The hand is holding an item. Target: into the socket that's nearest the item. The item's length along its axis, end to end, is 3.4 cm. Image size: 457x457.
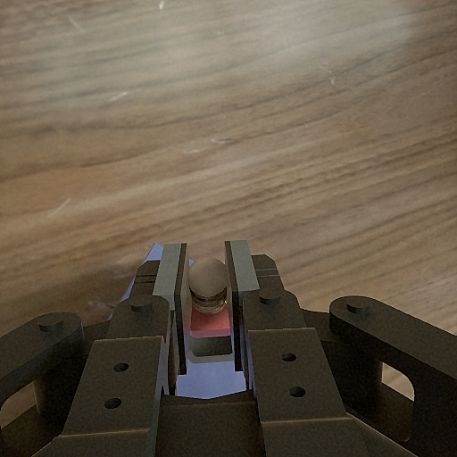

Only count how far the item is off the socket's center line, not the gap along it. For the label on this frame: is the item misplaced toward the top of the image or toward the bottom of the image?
Top
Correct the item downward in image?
Yes
